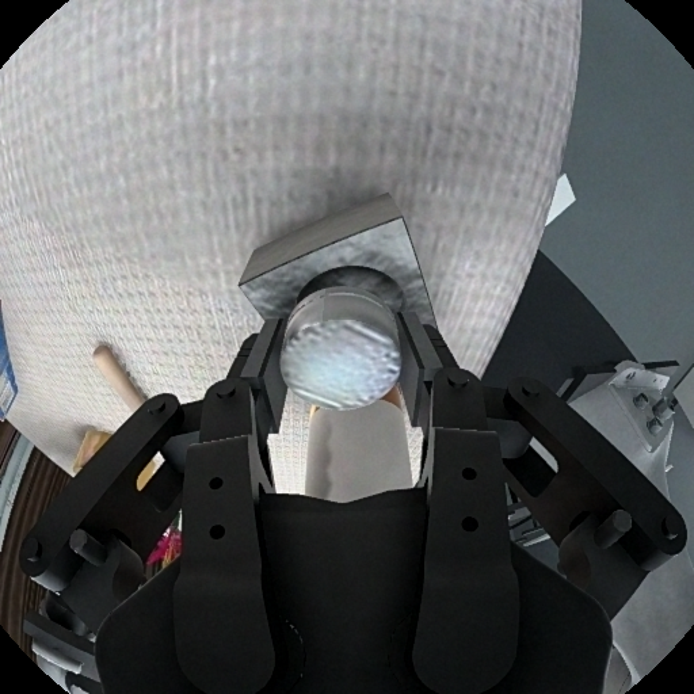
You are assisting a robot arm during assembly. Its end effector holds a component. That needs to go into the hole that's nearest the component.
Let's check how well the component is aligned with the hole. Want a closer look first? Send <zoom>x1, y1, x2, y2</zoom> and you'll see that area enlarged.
<zoom>200, 240, 470, 510</zoom>
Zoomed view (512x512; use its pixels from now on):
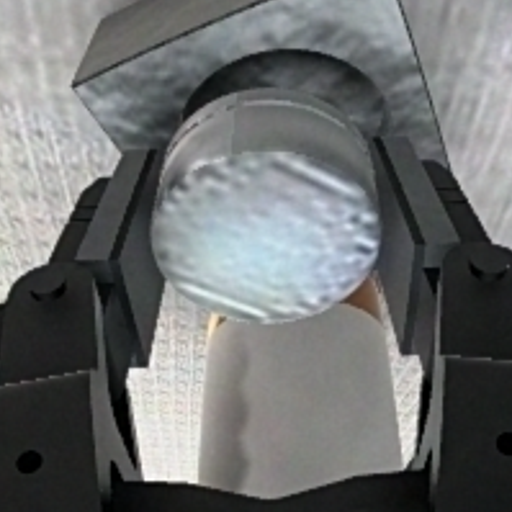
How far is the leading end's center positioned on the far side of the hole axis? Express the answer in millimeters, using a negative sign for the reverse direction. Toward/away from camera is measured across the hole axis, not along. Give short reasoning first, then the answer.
Leading end at (267, 182), hole at (286, 144)
Gap along the axis ≈ 12.2 mm
Pushed straight in, it lands at (266, 144)
Its miss has a component of 1.7 px to the near side
Scale that way ≈ 3.76 px/mm
Offset = 1.7 / 3.76 = 0.5 mm
Answer: -0.5
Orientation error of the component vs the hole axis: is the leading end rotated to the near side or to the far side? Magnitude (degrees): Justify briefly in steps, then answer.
If it were straight, the component would be seen about 42° from end-on
It's seen about 35° from end-on
Its tail end leans 42 - 35 = 7° to the near side, so its leading end points to the far side
Answer: 7 degrees to the far side
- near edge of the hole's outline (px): (281, 48)
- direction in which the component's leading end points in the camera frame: [-0.03, -0.61, 0.79]
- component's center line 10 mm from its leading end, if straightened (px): (269, 219)
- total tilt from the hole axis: 7 degrees
